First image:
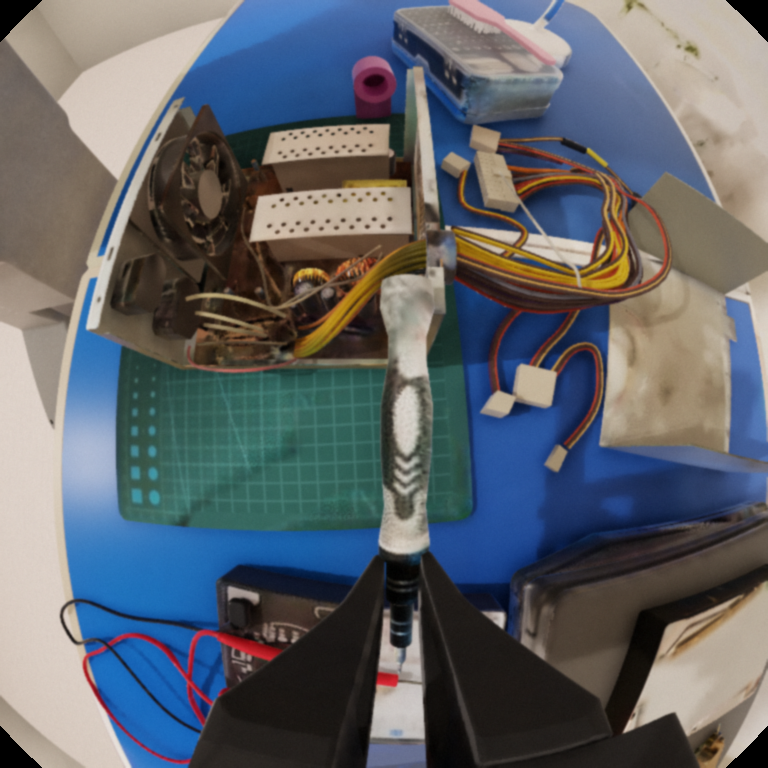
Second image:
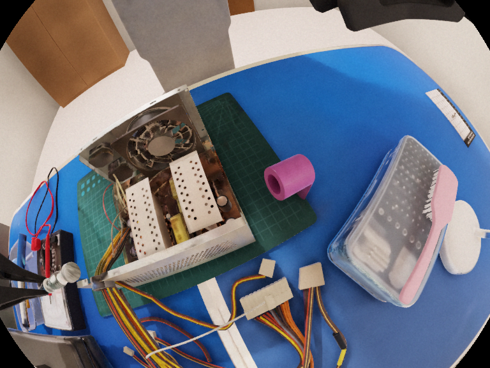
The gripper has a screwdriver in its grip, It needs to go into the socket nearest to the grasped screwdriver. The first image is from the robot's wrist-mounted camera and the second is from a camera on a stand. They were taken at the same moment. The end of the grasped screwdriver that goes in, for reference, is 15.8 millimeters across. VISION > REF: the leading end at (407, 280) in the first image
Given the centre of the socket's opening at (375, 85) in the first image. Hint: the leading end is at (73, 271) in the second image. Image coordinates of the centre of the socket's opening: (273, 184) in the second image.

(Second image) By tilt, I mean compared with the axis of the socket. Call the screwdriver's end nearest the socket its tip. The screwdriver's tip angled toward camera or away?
toward

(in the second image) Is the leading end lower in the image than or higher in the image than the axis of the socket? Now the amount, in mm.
5 mm higher

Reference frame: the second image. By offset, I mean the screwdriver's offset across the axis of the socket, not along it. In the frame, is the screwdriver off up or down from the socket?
up
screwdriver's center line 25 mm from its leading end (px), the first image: (406, 364)
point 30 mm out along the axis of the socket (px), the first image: (379, 100)
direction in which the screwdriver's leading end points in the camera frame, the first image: [0.01, -1.00, -0.02]
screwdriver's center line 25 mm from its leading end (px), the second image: (63, 276)
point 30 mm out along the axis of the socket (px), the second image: (239, 201)
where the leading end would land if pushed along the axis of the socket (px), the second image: (271, 179)
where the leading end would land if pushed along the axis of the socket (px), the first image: (368, 83)

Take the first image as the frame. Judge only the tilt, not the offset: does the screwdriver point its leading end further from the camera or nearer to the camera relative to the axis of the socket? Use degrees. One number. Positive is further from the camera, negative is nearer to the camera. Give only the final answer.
-22.3

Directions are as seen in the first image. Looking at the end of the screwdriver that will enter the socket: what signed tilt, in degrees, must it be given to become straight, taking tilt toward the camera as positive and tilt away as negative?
-22.3°
